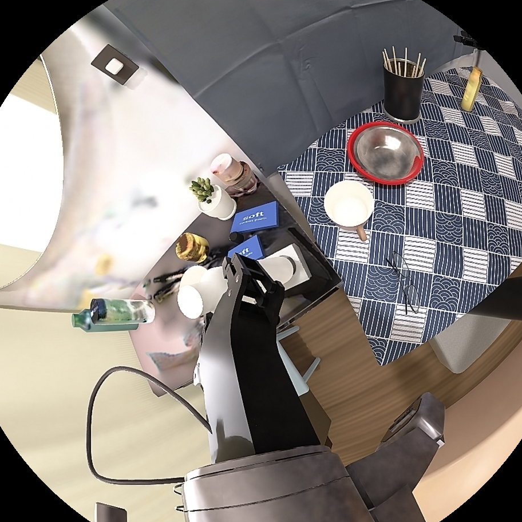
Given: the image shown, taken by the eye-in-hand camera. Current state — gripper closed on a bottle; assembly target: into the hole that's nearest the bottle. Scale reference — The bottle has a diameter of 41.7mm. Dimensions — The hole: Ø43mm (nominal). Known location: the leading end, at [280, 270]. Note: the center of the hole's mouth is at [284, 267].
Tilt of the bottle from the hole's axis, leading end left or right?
Right
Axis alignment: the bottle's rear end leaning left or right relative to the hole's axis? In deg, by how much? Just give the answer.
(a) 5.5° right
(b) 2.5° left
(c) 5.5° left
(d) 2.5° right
c
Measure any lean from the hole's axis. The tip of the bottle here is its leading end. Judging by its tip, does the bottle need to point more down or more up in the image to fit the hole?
up
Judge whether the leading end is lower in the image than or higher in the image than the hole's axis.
Higher
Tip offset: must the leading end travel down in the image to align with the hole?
Yes
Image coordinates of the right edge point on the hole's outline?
[296, 267]
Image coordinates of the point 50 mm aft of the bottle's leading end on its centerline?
[268, 274]
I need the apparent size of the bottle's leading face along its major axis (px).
27 px
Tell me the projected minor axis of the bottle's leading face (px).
25 px
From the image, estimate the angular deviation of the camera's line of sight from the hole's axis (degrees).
14.9°
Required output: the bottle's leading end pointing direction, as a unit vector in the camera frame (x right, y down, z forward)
[0.37, -0.10, 0.92]
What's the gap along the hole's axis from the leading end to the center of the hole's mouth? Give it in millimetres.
Hard to tell when looking along the axis: probably 17 to 56 mm. A look from the side would settle it.
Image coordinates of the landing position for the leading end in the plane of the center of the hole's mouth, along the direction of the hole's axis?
[286, 265]
